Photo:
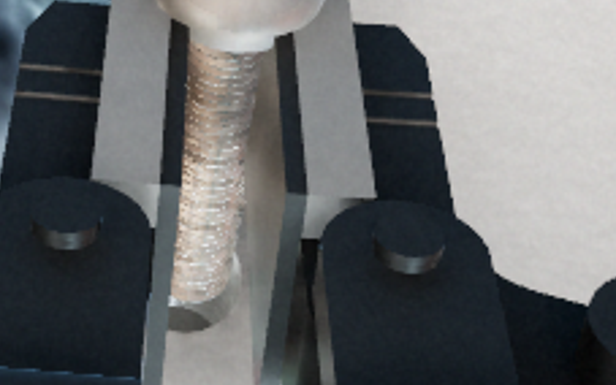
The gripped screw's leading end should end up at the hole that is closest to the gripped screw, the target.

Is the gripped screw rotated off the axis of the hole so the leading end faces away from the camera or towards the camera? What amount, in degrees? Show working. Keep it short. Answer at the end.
Leading end at [192, 275]
30 mm back along its center line: [217, 108]
If it were straight, that would be at [208, 178]
The difference has a component of 74.3 px away from the camera
At about 10.29 px/mm, that's 74.3 / 10.29 = 7.2 mm
Its back end leans asin(7.2 / 30) = 14° that way, so its leading end points towards the camera
Answer: Towards, 14°
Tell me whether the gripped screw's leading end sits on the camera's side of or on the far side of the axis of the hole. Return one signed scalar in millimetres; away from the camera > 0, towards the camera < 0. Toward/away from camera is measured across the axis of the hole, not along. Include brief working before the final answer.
Leading end at [192, 275], hole at [185, 277]
Gap along the axis ≈ 2.0 mm
Pushed straight in, it lands at [191, 281]
Its miss has a component of 2.5 px towards the camera
Scale that way ≈ 9.07 px/mm
Offset = 2.5 / 9.07 = 0.3 mm
Answer: -0.3
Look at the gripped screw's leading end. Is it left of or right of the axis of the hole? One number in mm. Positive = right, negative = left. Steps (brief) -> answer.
Leading end at [192, 275], hole at [185, 277]
Gap along the axis ≈ 2.0 mm
Pushed straight in, it lands at [191, 281]
Its miss has a component of 6.5 px right
Scale that way ≈ 9.5 px/mm
Offset = 6.5 / 9.5 = 0.7 mm
Answer: 0.7
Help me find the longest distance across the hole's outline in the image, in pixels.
114 px
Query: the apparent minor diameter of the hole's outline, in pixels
108 px
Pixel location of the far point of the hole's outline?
[193, 224]
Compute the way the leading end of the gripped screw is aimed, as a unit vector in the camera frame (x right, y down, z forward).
[-0.07, 0.53, 0.85]
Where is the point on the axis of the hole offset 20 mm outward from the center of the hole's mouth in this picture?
[194, 217]
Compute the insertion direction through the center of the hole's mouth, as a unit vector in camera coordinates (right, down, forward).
[-0.04, 0.31, 0.95]
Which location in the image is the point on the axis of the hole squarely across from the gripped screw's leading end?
[186, 272]
